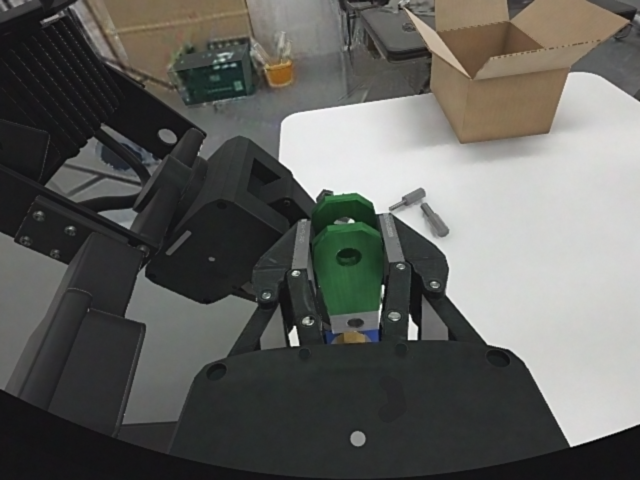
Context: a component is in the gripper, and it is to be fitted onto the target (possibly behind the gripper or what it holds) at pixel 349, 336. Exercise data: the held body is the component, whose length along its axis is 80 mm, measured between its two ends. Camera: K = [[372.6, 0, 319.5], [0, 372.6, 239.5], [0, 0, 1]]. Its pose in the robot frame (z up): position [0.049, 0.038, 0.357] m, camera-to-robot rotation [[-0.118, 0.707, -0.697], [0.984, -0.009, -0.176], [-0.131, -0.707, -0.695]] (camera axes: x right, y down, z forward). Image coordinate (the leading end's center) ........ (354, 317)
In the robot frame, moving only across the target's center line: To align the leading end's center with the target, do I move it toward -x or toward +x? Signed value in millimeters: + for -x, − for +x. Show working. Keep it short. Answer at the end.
Move to the right ≈ -4.0 mm, along [-0.17, 0.99, 0.00]
Move further from the camera ≈ 3.5 mm, along [-0.99, -0.17, 0.00]
x: -4.0 × -0.17 + 3.5 × -0.99 = -2.8 mm
=> 2.8
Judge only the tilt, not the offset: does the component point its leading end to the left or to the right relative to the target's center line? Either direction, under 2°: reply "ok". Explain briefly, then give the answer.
Leading end at (354, 317)
50 mm back along its center line: (347, 258)
If it were straight, that would be at (347, 258)
The difference has a component of 0.7 px to the right
At about 2.11 px/mm, that's 0.7 / 2.11 = 0.3 mm
Its upper end leans asin(0.3 / 50) = 0° that way
=> ok
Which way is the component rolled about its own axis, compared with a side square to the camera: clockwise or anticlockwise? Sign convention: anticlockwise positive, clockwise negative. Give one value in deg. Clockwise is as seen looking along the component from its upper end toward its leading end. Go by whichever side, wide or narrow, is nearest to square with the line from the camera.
1
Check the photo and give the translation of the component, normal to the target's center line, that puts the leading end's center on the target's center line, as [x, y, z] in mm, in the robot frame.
[-2.8, -4.6, 0.0]
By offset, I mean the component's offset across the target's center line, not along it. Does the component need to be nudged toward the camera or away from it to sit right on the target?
Away from it
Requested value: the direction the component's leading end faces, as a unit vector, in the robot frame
[-0.01, -0.01, -1.00]
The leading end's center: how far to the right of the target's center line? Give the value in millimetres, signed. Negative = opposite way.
4.0
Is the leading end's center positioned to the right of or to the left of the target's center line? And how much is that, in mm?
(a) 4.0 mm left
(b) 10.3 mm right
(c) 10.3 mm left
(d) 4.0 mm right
d
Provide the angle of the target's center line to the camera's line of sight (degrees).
31
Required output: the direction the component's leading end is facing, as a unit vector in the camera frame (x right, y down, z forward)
[0.12, 0.70, 0.70]
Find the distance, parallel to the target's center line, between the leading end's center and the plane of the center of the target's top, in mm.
26.1 mm
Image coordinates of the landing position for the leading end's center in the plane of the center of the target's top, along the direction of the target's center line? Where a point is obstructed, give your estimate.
(357, 340)
